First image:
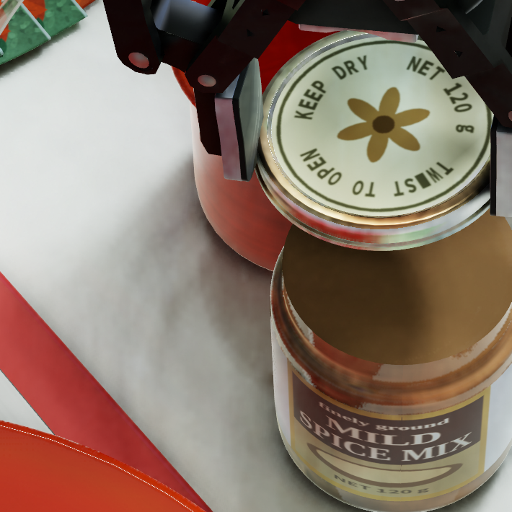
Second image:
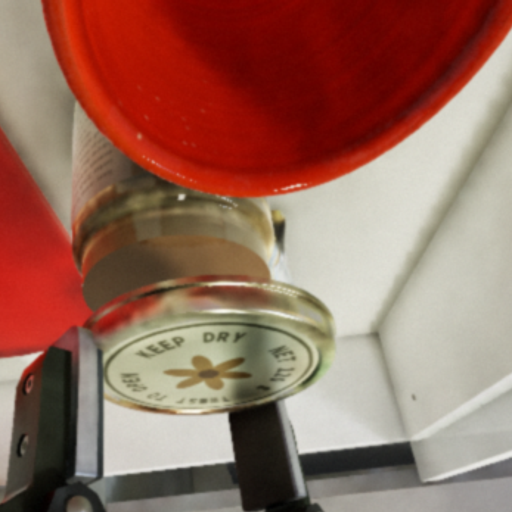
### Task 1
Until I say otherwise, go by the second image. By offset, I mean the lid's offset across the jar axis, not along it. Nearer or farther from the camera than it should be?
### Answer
nearer

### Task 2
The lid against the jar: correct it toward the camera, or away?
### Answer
away

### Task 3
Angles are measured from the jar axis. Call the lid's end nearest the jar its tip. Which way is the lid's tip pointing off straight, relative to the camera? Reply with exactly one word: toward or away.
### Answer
away

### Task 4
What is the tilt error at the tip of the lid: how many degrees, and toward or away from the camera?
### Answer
3° away from the camera

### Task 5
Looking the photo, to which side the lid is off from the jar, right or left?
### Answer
Right

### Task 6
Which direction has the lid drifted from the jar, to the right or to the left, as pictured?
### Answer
It has drifted to the right.
